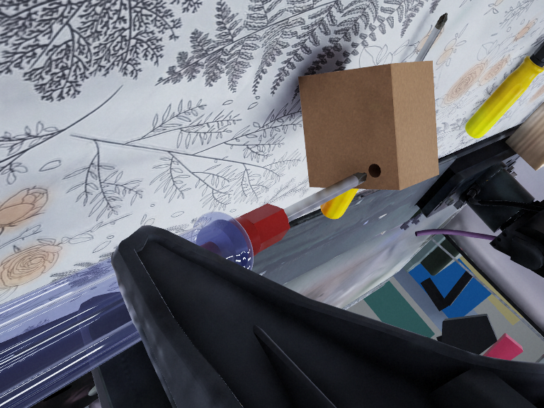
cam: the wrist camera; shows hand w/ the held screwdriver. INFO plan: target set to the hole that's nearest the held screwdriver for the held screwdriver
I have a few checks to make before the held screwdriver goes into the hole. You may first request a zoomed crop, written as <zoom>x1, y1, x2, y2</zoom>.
<zoom>320, 120, 430, 230</zoom>
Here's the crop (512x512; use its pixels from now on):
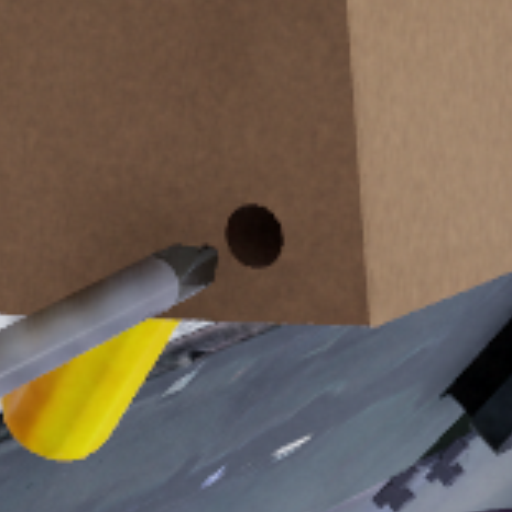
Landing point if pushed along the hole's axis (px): [273, 234]
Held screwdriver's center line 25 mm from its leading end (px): [54, 334]
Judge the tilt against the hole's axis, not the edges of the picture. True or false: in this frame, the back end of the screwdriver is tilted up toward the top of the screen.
False
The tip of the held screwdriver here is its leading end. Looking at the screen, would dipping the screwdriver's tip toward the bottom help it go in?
Yes
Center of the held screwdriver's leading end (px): [213, 253]
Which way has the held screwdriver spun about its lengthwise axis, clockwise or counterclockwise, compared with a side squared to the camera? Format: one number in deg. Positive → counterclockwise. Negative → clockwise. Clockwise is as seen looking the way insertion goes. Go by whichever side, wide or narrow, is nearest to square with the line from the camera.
-24
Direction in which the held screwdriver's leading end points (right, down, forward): [0.61, -0.29, 0.74]
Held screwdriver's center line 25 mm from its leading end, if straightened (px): [35, 313]
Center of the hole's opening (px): [254, 236]
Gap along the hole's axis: 9.5 mm
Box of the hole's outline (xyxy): [225, 203, 283, 268]
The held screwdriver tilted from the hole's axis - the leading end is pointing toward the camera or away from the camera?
Away
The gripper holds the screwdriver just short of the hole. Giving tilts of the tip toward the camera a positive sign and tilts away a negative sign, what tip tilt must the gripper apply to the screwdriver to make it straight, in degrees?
+2°
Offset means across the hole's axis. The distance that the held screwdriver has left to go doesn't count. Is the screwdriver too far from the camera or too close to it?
Too close to the camera, by 1.9 mm.
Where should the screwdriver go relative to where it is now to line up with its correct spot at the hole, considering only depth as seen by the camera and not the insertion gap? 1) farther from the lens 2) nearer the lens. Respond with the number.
1
